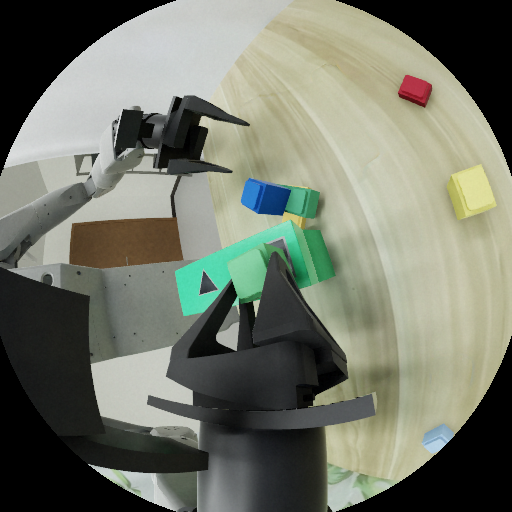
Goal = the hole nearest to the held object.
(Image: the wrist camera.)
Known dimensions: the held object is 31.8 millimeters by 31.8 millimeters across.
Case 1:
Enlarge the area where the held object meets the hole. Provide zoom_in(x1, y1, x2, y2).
zoom_in(230, 230, 350, 350)
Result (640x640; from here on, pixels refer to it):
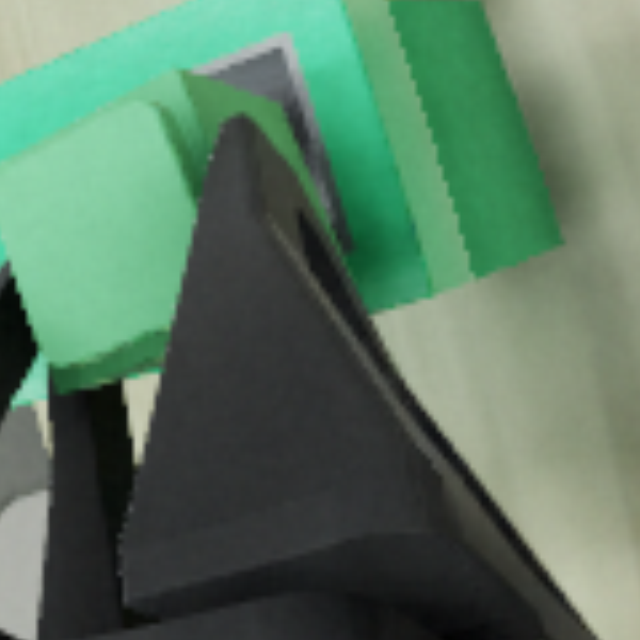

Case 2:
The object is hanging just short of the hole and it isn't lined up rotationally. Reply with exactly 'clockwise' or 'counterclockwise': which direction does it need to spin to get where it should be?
clockwise

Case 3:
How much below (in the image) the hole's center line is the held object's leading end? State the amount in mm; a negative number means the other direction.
+9.5

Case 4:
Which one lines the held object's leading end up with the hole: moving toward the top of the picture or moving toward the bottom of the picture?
up

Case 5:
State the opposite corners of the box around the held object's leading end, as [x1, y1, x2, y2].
[116, 101, 358, 362]

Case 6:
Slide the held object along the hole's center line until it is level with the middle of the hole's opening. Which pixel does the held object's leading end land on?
(234, 234)

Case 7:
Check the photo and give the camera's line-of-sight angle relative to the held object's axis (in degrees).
22

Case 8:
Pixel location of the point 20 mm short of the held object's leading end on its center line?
(178, 235)

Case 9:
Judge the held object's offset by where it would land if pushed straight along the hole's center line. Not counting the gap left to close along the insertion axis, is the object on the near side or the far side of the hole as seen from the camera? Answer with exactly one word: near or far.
near

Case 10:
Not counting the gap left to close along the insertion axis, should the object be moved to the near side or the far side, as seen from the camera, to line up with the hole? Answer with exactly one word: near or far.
far

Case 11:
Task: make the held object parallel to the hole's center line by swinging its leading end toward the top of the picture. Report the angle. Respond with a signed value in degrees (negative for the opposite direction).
0

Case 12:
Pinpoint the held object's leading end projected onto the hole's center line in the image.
(215, 174)

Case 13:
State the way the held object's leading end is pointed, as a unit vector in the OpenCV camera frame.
[0.46, 0.08, 0.88]

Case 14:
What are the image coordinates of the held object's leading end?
(231, 235)

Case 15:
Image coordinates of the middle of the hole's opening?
(219, 175)

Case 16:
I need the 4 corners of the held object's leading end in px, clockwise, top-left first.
(116, 184), (280, 101), (358, 289), (182, 362)

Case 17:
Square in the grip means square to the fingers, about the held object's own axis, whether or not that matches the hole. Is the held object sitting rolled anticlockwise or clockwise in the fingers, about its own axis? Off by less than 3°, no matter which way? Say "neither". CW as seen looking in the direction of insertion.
neither
